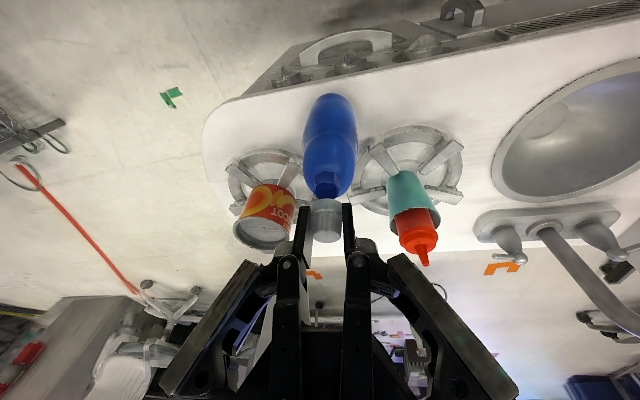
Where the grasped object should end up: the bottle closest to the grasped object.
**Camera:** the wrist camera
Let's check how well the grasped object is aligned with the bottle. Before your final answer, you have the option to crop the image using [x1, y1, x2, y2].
[270, 160, 370, 260]
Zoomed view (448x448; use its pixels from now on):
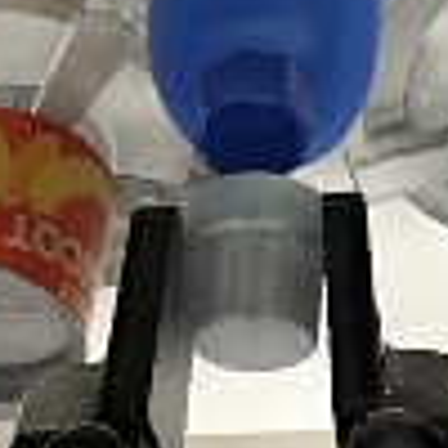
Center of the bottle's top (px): (250, 139)
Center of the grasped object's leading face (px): (256, 215)
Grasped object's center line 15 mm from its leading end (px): (254, 296)
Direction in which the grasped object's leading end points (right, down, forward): [0.04, -0.80, 0.59]
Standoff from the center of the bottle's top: 6.5 mm
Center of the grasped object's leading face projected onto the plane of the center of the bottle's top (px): (258, 188)
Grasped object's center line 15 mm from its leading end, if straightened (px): (250, 286)
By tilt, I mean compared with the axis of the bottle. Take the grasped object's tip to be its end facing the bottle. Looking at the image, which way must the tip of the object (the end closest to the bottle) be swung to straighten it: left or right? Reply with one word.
right
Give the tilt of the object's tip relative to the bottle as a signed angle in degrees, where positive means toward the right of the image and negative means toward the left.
-3.0°
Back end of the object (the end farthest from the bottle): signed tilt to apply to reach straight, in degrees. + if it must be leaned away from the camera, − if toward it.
-10.3°
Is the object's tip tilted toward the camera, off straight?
Yes.
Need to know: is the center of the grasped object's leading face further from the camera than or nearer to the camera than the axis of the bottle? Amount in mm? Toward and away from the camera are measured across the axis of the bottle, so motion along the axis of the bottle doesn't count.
10.5 mm further
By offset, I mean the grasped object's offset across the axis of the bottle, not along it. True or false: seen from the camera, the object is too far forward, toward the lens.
False
